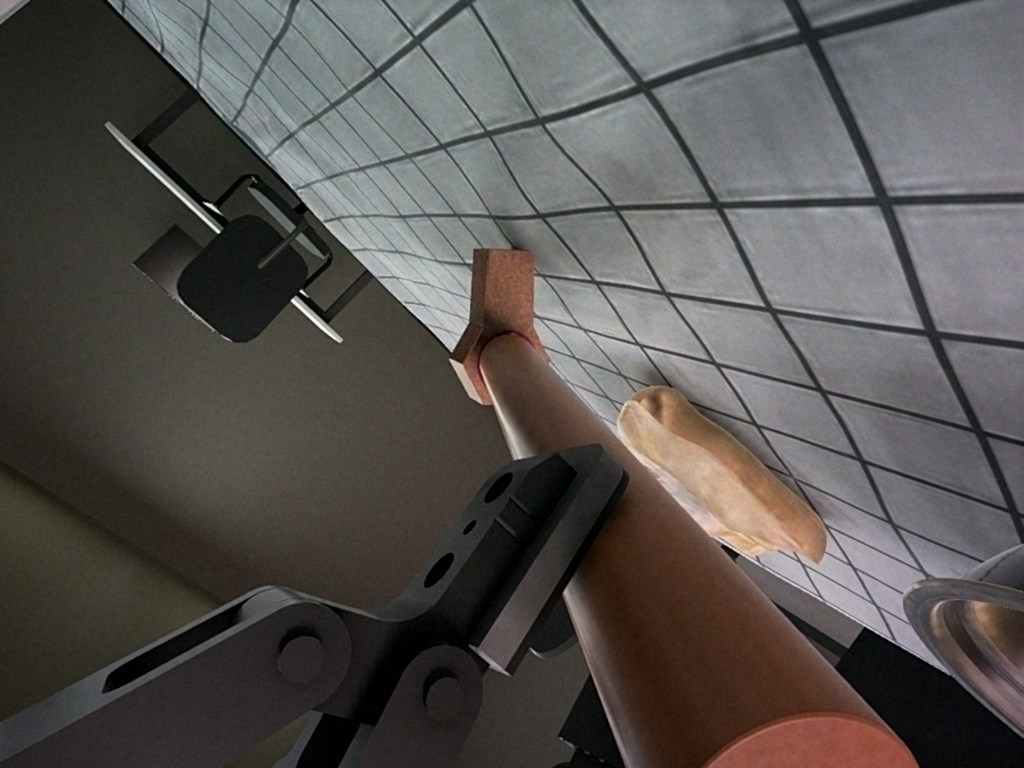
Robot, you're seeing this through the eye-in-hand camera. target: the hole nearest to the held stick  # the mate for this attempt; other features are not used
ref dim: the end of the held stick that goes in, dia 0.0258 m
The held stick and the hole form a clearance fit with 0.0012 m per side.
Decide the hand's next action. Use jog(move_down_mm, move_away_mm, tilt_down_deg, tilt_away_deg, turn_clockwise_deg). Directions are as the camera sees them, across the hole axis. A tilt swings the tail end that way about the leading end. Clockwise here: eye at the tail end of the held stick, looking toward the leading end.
jog(0.2, 3.4, -7, 16, 0)
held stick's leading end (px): (508, 362)
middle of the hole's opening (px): (507, 363)
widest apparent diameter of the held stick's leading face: 57 px
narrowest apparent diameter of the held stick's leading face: 55 px
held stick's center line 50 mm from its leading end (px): (523, 387)
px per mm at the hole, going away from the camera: 1.9
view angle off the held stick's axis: 12°
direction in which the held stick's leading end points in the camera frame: [-0.12, -0.21, 0.97]
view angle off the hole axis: 26°
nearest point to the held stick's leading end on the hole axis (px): (514, 365)
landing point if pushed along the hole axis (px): (501, 360)
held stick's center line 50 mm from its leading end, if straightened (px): (561, 383)
